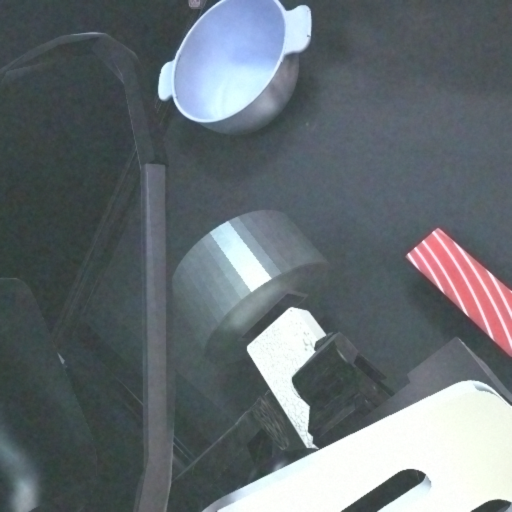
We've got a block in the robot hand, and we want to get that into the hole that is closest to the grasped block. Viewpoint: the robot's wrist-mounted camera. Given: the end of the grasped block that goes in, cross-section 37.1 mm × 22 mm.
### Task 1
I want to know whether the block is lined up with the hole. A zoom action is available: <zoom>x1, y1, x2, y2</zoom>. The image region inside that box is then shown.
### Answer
<zoom>210, 290, 330, 410</zoom>
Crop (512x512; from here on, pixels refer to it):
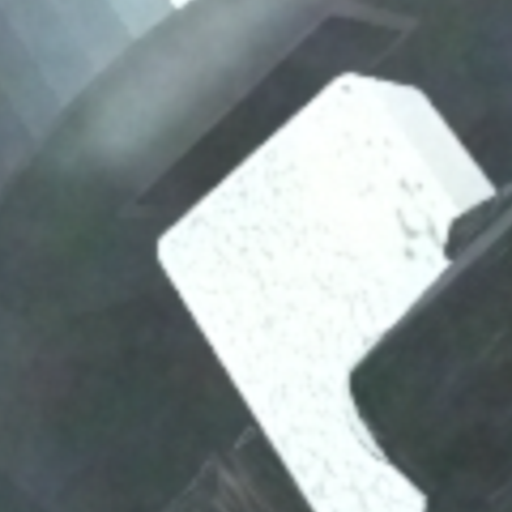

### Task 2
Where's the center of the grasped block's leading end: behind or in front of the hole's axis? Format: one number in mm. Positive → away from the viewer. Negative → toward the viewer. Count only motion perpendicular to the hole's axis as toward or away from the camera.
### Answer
-5.9

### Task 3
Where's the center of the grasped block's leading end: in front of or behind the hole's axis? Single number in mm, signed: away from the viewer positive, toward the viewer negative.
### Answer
-5.9

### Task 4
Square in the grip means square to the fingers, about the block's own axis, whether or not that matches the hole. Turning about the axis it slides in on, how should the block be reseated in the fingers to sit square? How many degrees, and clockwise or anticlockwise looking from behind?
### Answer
3.6 degrees anticlockwise

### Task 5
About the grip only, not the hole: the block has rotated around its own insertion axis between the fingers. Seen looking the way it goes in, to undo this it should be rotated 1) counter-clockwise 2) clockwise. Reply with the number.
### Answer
1

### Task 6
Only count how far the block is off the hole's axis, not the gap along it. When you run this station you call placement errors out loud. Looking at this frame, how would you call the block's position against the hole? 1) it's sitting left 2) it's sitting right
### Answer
1

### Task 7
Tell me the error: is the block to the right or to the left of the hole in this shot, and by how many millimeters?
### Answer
To the left, 2.2 millimeters

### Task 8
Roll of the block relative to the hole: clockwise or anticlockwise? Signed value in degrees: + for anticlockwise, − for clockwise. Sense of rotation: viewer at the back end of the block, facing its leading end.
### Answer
-1.3

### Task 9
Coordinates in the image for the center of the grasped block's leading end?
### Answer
[283, 160]

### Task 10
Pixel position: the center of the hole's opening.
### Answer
[271, 116]

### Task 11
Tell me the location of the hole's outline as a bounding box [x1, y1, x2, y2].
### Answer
[131, 13, 406, 206]

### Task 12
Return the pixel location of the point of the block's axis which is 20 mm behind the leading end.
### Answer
[368, 285]

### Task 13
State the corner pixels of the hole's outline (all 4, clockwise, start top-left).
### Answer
[131, 205], [330, 13], [406, 31], [220, 206]

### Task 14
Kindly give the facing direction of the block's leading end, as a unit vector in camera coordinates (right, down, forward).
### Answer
[-0.52, -0.70, 0.49]

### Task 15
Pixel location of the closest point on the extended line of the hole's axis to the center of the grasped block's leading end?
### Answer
[304, 162]

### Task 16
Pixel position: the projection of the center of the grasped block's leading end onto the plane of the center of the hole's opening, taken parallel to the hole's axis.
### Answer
[250, 113]
